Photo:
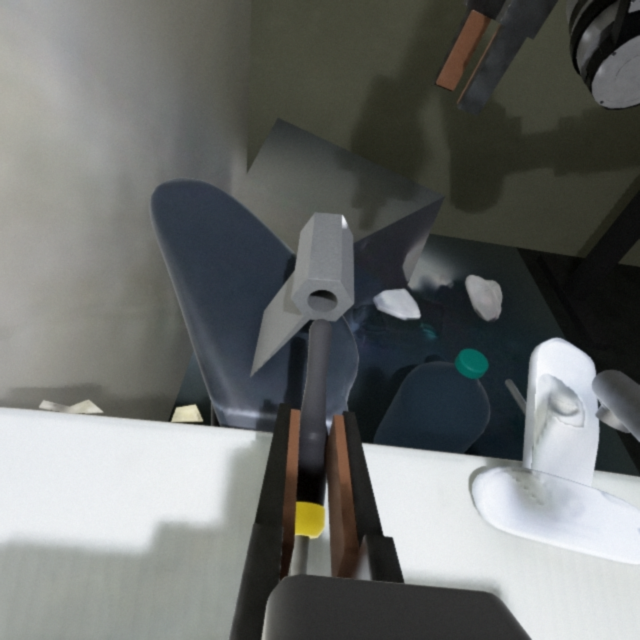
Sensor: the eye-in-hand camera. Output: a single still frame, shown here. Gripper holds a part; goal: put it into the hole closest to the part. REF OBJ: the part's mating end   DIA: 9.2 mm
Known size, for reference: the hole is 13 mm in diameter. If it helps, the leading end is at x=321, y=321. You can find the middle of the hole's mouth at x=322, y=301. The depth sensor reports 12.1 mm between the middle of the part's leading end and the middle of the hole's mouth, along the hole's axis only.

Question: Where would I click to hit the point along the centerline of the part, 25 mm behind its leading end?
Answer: x=316, y=376
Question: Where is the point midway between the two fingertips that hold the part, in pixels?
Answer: x=313, y=429
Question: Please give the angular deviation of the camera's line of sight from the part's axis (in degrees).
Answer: 54
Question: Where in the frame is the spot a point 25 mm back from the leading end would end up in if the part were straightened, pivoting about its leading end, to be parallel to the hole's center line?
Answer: x=318, y=371
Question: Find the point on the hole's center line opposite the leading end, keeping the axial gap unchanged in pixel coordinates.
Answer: x=321, y=321
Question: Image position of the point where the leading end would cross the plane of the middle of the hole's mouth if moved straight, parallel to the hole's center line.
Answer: x=323, y=301
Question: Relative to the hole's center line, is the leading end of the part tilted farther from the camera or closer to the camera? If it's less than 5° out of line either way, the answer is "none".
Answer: closer
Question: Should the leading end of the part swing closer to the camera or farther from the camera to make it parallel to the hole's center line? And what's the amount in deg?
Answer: 8° farther
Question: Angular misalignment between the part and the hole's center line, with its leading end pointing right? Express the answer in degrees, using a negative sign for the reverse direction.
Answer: 1
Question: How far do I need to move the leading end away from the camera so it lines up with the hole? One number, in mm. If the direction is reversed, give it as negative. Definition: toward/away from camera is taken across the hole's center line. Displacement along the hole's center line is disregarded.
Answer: -0.1
